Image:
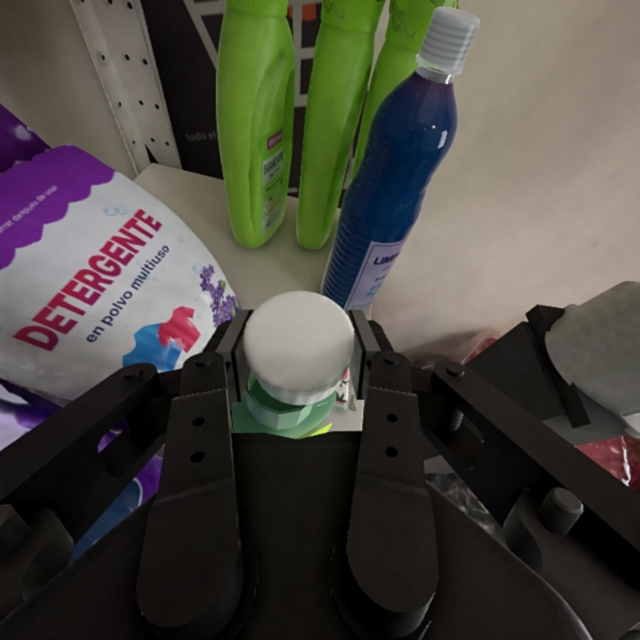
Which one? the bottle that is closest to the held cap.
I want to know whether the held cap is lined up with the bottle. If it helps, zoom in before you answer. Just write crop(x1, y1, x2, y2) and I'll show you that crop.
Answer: crop(240, 310, 430, 500)
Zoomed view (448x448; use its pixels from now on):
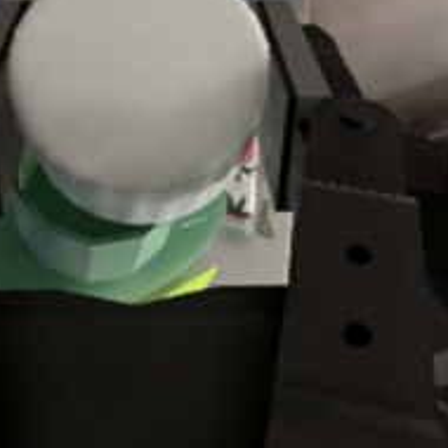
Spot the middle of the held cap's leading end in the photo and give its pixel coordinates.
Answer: (143, 119)
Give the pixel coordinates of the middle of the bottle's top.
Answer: (102, 152)
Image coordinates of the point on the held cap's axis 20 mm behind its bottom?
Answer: (142, 89)
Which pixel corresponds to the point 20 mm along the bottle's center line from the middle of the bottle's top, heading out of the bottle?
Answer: (107, 108)
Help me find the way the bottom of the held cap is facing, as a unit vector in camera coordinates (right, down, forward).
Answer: [-0.06, 0.40, 0.92]
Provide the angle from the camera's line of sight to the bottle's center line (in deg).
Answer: 23
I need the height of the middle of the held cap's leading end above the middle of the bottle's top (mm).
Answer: 6.2
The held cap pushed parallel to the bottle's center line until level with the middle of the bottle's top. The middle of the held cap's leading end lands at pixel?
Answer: (140, 132)
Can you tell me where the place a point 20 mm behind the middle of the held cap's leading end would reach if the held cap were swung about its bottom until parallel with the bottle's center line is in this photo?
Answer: (153, 70)
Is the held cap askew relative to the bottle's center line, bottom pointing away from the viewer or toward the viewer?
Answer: Away
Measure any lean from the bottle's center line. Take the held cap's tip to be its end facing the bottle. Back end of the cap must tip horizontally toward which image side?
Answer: Right
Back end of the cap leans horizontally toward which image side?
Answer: Left
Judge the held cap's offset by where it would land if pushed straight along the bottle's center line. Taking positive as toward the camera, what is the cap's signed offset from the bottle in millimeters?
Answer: -5.6 mm
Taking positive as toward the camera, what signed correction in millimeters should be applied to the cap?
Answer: +5.6 mm
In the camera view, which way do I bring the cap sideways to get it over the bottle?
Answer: To the left
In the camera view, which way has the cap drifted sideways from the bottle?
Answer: To the right
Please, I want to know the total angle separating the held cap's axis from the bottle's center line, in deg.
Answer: 12
